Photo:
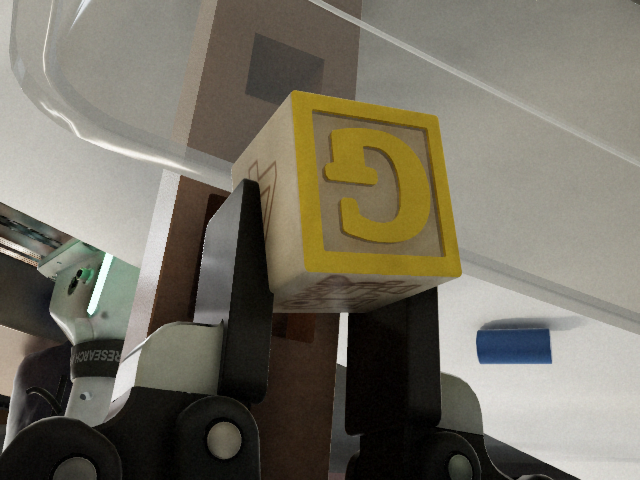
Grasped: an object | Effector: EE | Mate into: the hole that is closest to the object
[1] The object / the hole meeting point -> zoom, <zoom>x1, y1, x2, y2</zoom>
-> <zoom>110, 70, 450, 410</zoom>
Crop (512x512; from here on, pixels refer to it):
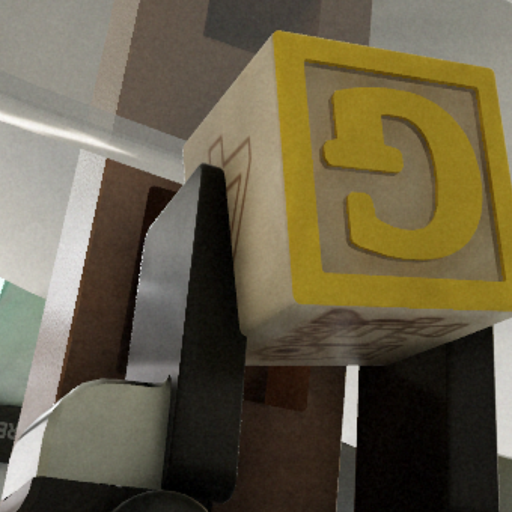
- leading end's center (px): (287, 257)
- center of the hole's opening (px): (227, 297)
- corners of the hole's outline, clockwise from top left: (149, 184), (322, 233), (306, 413), (114, 373)
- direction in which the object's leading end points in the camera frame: [-0.44, 0.29, 0.85]
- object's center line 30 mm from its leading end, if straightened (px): (399, 155)
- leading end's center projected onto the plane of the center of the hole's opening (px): (234, 305)
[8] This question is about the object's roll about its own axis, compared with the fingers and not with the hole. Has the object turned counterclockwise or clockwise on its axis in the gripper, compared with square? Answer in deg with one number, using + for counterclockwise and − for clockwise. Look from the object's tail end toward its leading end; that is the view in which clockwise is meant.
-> 11
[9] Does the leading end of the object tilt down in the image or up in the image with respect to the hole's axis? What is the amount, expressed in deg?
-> up, 4°
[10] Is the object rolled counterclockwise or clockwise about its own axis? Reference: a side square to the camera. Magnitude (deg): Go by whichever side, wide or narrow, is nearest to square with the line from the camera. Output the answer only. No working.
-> clockwise, 35°
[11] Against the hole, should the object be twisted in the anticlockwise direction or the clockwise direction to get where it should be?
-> clockwise
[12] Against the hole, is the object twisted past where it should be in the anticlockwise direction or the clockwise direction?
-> anticlockwise
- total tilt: 4°
